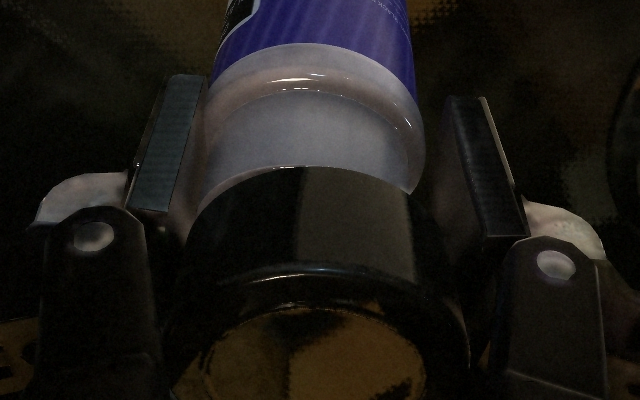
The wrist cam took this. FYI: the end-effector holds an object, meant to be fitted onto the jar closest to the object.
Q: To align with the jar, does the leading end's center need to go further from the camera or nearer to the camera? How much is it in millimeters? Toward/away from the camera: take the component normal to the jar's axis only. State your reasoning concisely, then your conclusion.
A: Leading end at (316, 272), jar at (303, 241)
Gap along the axis ≈ 6.4 mm
Pushed straight on, it lands at (318, 241)
Its miss has a component of 0.5 px nearer to the camera
Scale that way ≈ 3.32 px/mm
Offset = 0.5 / 3.32 = 0.2 mm
Answer: further, 0.2 mm
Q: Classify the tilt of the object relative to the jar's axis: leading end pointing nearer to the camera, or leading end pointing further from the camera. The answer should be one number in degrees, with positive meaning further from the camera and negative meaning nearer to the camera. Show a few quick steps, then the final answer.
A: If it were straight, the object would be seen about 58° from end-on
It's seen about 46° from end-on
Its rear end leans 58 - 46 = 12° nearer to the camera, so its leading end points further from the camera
Answer: 12
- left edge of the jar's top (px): (193, 235)
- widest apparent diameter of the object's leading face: 265 px
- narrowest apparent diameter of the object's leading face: 188 px
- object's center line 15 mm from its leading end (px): (314, 345)
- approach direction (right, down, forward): [0.04, -0.77, 0.63]
